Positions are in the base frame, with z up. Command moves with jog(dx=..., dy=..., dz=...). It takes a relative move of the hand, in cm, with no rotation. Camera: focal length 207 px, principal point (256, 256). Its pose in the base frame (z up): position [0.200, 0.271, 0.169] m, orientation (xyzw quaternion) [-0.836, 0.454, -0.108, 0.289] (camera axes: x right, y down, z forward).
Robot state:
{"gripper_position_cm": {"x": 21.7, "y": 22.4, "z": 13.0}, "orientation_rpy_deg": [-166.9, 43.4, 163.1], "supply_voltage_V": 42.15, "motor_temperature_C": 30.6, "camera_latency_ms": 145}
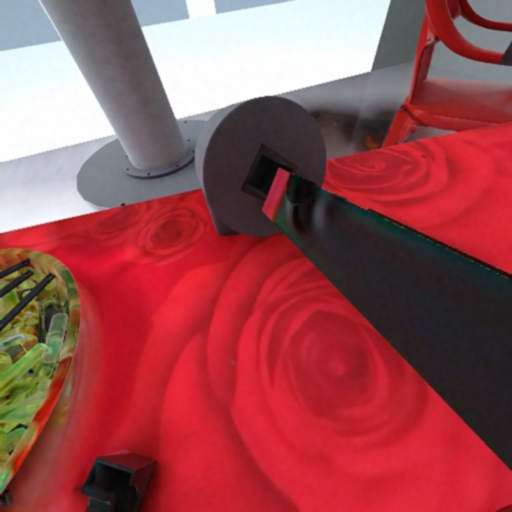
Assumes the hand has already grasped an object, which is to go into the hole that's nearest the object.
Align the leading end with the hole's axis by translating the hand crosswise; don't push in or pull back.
jog(dx=0.2, dy=0.0, dz=0.3)

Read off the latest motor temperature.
30.6 C
